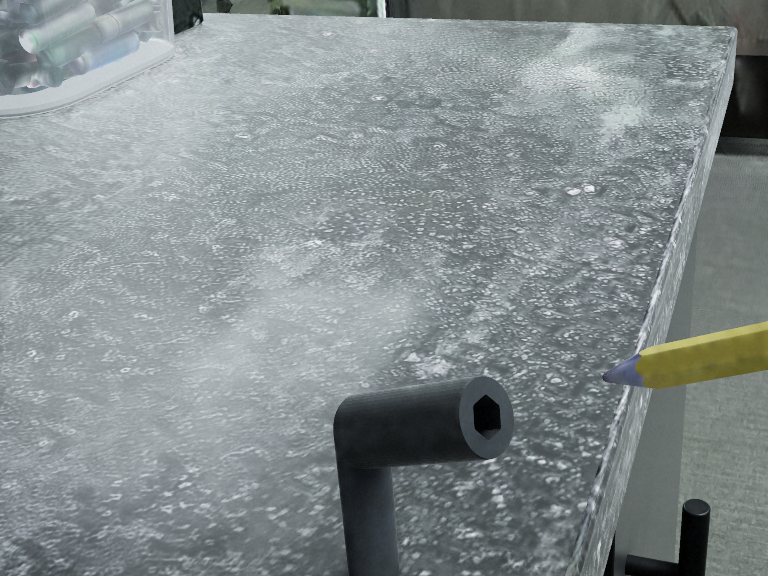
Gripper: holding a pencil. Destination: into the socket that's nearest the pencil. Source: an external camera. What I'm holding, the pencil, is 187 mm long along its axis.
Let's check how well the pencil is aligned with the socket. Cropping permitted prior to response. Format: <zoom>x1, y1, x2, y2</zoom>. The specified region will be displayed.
<zoom>428, 190, 768, 530</zoom>
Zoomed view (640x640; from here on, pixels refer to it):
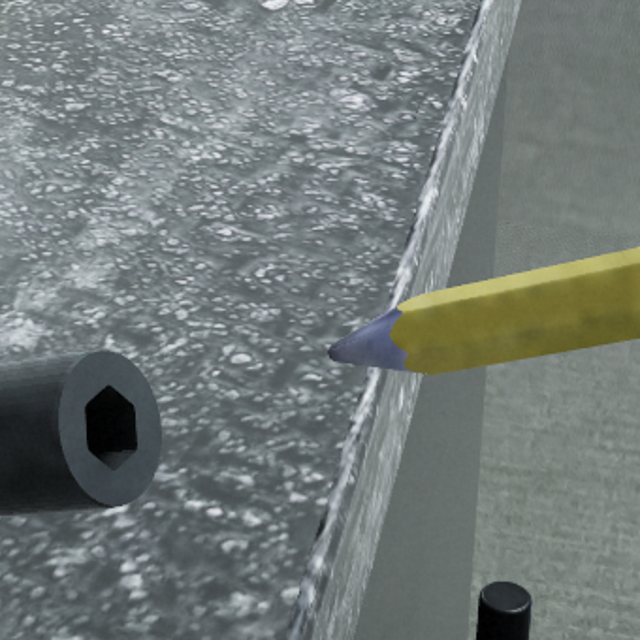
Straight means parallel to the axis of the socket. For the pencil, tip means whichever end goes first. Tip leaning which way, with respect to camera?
Away from the camera.
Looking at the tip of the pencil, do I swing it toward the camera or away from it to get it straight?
Toward
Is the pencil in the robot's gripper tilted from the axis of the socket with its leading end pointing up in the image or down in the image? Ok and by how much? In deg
down, 2.8 degrees
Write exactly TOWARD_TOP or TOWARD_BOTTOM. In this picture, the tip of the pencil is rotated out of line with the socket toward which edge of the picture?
TOWARD_BOTTOM
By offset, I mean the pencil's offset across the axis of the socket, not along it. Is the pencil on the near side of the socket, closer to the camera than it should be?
No
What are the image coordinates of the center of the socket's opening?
(111,427)
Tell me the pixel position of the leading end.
(332,353)
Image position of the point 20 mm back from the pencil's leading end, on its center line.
(502,319)
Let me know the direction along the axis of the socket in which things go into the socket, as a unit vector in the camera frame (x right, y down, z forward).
[-0.69, 0.17, 0.71]
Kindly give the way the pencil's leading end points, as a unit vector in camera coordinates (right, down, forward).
[-0.62, 0.21, 0.76]
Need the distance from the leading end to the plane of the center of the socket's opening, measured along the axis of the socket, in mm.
25.5 mm
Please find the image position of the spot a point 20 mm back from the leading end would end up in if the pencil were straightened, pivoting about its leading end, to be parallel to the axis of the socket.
(514,329)
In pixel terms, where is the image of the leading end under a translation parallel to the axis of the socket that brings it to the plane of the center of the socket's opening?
(133,379)
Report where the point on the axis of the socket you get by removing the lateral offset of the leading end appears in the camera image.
(312,405)
